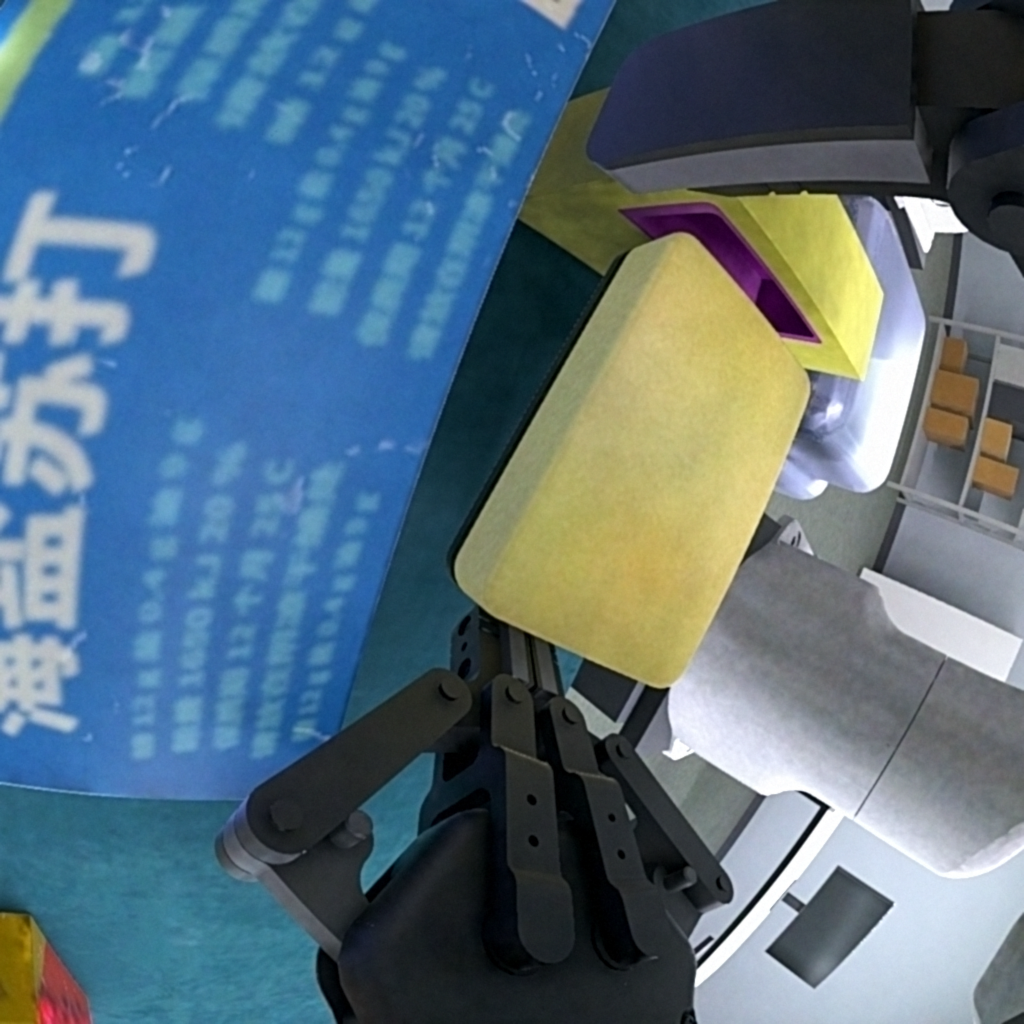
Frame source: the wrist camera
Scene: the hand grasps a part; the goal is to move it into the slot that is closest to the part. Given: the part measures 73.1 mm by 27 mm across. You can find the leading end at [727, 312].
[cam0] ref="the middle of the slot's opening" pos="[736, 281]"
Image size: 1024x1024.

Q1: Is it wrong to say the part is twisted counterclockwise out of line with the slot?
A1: No
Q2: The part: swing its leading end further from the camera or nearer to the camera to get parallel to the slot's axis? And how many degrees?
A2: nearer, 14°
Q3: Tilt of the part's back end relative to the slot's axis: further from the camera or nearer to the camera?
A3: nearer
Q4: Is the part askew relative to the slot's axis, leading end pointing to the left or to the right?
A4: right
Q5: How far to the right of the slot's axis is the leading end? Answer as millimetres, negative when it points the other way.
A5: 0
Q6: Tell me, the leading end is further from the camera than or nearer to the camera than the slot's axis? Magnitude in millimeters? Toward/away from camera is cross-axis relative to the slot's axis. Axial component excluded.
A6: 0 mm
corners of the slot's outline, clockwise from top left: [630, 217], [716, 211], [816, 338], [747, 328]
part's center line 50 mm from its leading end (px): [664, 447]
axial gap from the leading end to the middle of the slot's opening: 11 mm
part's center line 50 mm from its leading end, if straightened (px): [677, 461]
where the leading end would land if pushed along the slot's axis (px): [736, 281]
